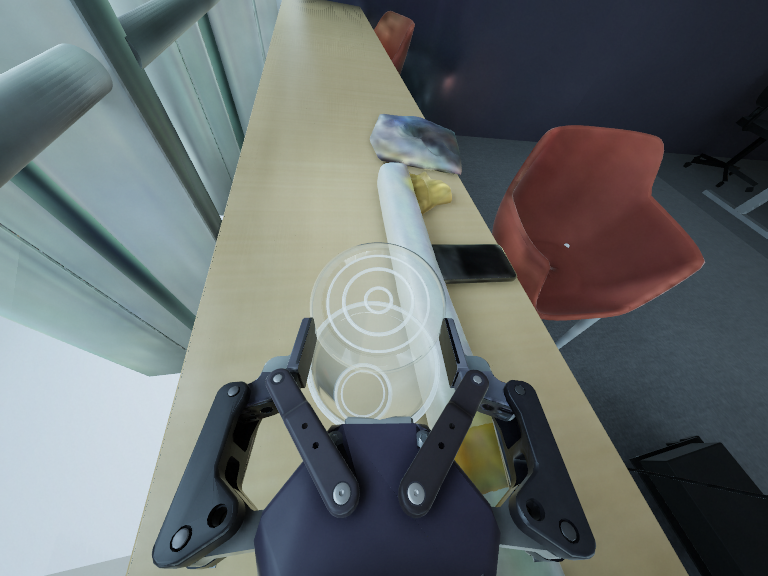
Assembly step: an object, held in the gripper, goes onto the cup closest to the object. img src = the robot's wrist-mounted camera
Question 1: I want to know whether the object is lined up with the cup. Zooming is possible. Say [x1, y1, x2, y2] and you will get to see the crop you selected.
[190, 120, 500, 430]
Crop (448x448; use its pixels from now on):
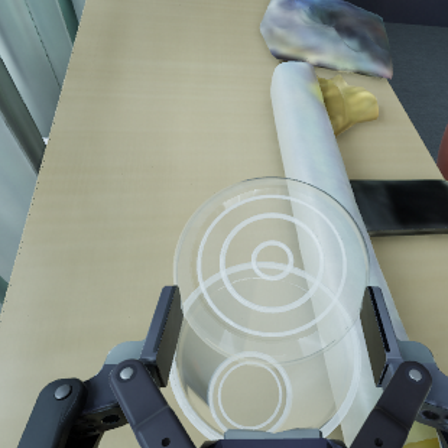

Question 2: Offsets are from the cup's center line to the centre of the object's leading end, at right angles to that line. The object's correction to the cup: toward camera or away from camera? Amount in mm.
Toward camera, 33.7 mm.

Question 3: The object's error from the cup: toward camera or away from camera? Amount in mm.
Away from camera, 33.7 mm.

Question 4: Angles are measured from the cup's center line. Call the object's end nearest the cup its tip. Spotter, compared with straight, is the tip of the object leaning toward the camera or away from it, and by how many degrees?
Away from the camera, 14°

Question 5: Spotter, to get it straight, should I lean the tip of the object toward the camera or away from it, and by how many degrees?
Toward the camera, 14°

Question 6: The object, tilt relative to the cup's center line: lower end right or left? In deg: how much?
Right, 3°

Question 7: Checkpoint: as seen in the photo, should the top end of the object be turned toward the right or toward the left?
right

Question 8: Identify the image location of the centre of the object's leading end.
(272, 265)

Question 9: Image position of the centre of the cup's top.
(268, 343)

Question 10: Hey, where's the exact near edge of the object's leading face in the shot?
(244, 364)

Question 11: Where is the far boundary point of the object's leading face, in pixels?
(295, 184)

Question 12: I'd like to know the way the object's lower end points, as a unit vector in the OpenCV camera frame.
[-0.03, 0.37, 0.93]

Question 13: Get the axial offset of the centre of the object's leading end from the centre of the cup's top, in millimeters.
14.8 mm

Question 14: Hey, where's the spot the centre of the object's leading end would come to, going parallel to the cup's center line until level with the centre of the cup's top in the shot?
(268, 279)

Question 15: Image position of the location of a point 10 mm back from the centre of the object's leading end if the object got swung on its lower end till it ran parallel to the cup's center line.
(275, 254)
